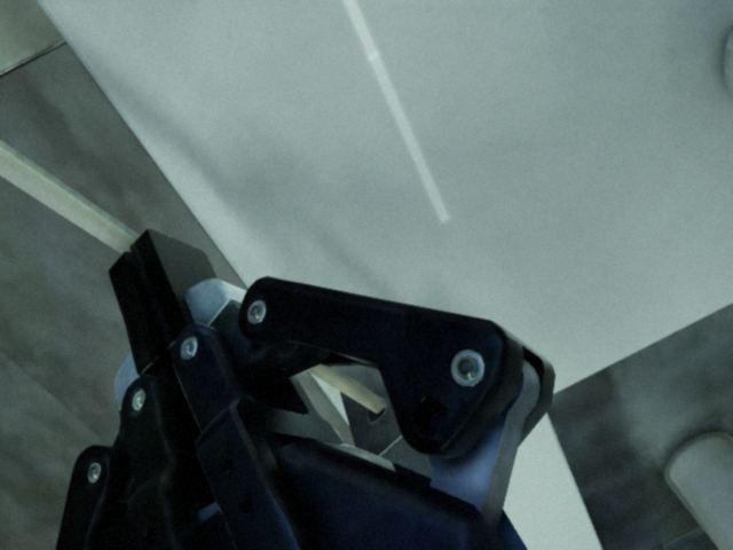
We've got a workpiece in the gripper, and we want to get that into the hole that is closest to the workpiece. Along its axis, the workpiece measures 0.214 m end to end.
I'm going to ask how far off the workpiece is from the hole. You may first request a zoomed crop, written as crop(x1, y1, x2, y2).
crop(320, 330, 440, 450)
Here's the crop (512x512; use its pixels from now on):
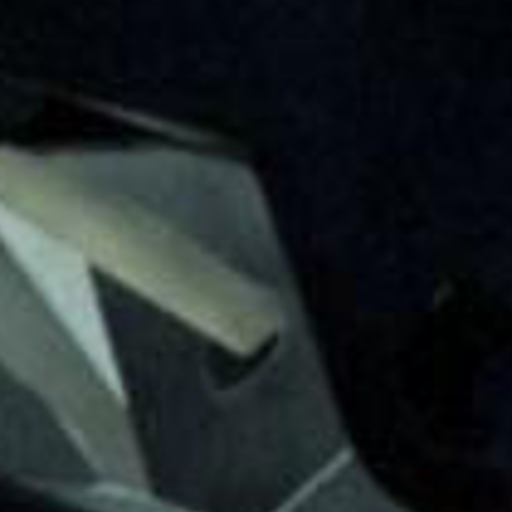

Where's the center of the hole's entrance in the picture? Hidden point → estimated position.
[242, 344]

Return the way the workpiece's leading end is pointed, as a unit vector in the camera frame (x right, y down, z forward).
[0.66, 0.54, 0.52]

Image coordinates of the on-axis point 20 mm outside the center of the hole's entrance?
[74, 250]

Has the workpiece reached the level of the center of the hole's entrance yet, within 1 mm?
No

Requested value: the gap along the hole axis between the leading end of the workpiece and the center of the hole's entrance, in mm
3.7 mm

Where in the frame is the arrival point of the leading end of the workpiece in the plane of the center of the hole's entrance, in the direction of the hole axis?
[285, 341]

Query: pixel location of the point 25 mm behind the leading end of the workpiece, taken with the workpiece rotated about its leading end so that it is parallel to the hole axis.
[38, 200]

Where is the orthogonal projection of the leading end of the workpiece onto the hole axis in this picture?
[212, 327]

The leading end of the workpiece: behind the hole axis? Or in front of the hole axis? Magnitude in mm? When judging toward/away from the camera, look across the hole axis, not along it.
In front, 5.0 mm

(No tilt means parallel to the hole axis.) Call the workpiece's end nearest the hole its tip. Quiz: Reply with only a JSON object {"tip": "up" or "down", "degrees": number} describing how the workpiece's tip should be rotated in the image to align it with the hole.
{"tip": "up", "degrees": 3}

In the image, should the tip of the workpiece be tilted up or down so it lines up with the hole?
up
